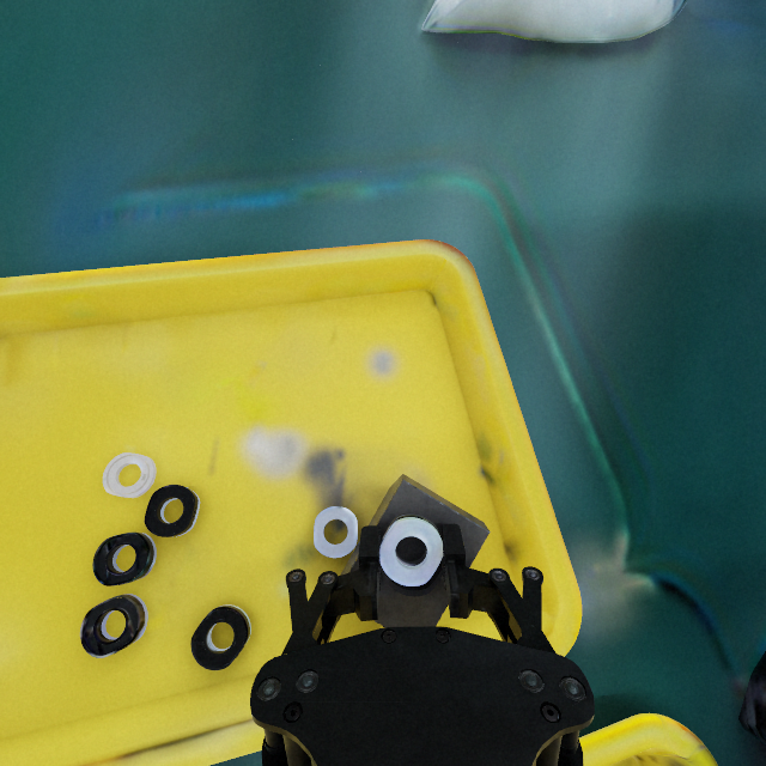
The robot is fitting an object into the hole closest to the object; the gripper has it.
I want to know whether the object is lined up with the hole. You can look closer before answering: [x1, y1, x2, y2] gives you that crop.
[310, 450, 490, 630]
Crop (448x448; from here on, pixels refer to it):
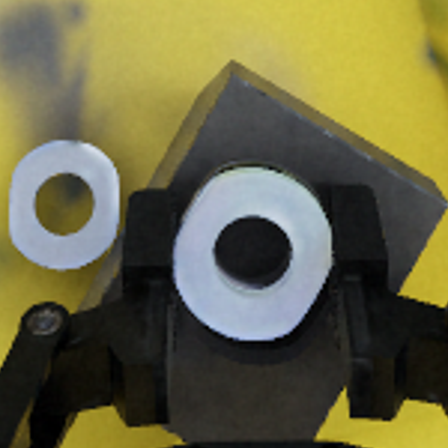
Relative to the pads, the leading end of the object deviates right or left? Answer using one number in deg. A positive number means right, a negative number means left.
0
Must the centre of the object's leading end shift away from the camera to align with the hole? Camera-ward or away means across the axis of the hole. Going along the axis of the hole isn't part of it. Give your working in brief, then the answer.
Leading end at [251, 236], hole at [258, 277]
Gap along the axis ≈ 4.1 mm
Pushed straight in, it lands at [250, 229]
Its miss has a component of 48.8 px towards the camera
Scale that way ≈ 5.74 px/mm
Offset = 48.8 / 5.74 = 8.5 mm
Answer: yes
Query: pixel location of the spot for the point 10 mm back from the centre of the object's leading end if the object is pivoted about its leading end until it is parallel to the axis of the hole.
[252, 257]
